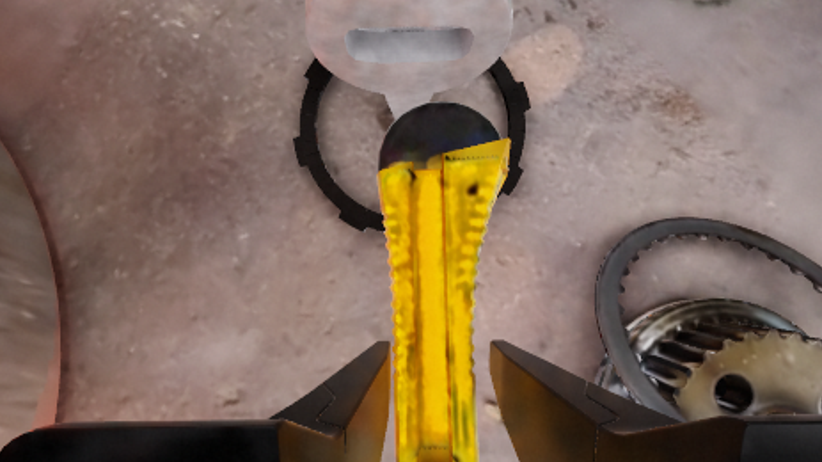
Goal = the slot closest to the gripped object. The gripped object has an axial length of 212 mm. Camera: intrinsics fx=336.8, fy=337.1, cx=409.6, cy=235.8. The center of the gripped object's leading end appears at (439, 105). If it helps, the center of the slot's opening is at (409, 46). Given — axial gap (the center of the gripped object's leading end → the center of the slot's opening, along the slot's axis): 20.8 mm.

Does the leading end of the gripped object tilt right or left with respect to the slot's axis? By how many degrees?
0°
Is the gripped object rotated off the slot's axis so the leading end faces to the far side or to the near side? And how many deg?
4° to the far side
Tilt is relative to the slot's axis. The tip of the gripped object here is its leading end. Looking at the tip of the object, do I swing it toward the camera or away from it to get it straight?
Toward
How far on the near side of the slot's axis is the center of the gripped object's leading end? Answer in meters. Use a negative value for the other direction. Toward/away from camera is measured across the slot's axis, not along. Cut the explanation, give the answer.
-0.0021
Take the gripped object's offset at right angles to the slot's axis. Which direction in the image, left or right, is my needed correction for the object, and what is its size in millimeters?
Left, 10.0 mm
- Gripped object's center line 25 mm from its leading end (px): (441, 175)
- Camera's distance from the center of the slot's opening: 13.3 cm
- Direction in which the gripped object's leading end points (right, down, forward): [-0.01, -0.99, 0.16]
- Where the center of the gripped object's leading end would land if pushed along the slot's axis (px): (438, 48)
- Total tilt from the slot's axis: 4°
